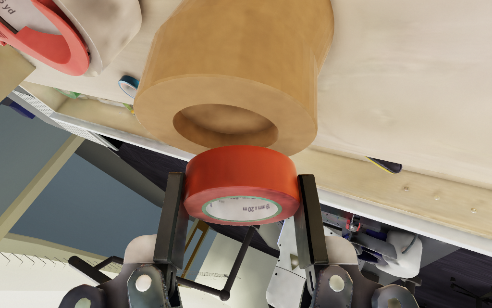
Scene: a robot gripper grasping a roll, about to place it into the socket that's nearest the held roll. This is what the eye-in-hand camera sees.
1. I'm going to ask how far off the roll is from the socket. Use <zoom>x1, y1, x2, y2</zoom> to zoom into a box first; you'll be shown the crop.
<zoom>90, 40, 330, 280</zoom>
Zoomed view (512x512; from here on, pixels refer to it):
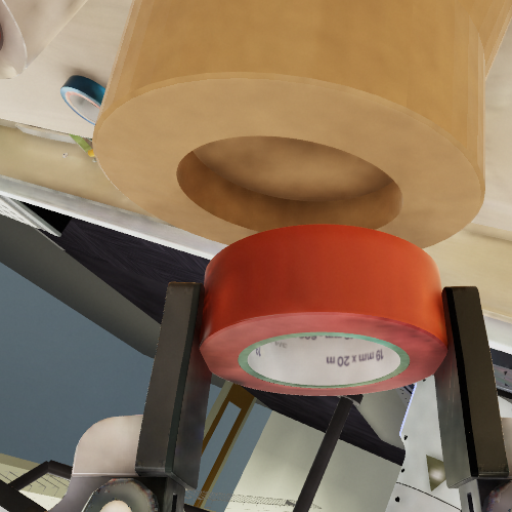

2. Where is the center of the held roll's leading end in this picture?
[322, 283]

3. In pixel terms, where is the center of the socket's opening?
[290, 196]

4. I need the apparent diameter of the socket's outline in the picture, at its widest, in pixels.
228 px

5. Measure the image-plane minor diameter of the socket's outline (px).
98 px

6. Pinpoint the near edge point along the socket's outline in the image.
[293, 137]

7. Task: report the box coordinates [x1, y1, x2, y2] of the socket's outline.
[176, 136, 402, 238]

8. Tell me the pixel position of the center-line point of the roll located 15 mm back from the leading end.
[322, 346]

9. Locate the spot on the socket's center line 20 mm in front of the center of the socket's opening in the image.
[279, 276]

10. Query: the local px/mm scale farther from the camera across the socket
1.8

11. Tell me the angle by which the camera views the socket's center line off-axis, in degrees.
65°

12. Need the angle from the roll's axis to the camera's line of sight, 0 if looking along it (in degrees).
64°

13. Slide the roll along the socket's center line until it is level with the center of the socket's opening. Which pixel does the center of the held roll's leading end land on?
[331, 204]

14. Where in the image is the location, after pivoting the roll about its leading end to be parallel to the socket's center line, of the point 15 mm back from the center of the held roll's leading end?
[315, 348]

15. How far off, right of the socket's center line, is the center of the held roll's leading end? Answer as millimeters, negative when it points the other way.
10

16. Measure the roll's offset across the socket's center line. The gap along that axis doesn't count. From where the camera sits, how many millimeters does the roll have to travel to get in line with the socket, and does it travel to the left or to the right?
10 mm, to the left

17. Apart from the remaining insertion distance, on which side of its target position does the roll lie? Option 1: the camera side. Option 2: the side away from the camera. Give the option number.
2

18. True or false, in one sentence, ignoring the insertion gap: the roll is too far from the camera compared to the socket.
True, it is too far from the camera.

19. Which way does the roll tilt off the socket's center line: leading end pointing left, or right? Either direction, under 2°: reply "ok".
left

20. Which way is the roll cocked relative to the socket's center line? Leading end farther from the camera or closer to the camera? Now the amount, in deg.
farther, 10°

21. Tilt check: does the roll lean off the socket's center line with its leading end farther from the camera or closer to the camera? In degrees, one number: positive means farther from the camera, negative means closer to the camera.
10
